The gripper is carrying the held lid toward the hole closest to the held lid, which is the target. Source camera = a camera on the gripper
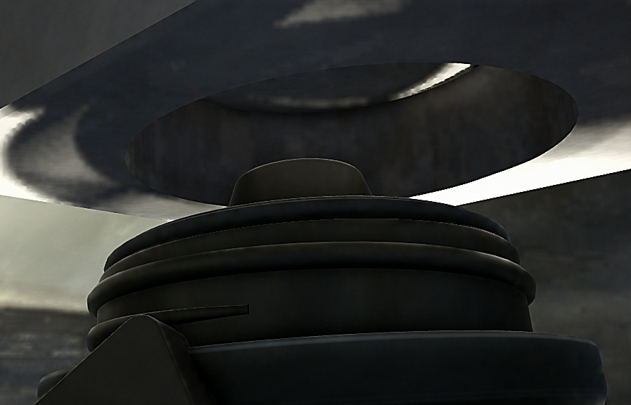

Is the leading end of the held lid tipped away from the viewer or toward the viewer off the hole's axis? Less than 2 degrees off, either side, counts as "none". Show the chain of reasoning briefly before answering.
If it were straight, the held lid would be seen about 75° from end-on
It's seen about 69° from end-on
Its tail end leans 75 - 69 = 6° toward the viewer, so its leading end points away from the viewer
So: Away
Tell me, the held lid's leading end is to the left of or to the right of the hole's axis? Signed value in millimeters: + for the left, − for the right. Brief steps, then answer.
Leading end at [298, 182], hole at [345, 158]
Gap along the axis ≈ 2.2 mm
Pushed straight in, it lands at [297, 171]
Its miss has a component of 48.9 px to the left
Scale that way ≈ 5.4 px/mm
Offset = 48.9 / 5.4 = 9.1 mm
So: 9.1
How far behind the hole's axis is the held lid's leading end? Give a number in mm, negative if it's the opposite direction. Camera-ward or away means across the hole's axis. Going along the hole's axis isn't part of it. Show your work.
Leading end at [298, 182], hole at [345, 158]
Gap along the axis ≈ 2.2 mm
Pushed straight in, it lands at [297, 171]
Its miss has a component of 8.7 px away from the viewer
Scale that way ≈ 1.53 px/mm
Offset = 8.7 / 1.53 = 5.7 mm
So: 5.7
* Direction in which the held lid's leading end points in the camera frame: [-0.06, -0.94, 0.33]
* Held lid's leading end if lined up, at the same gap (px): [346, 170]
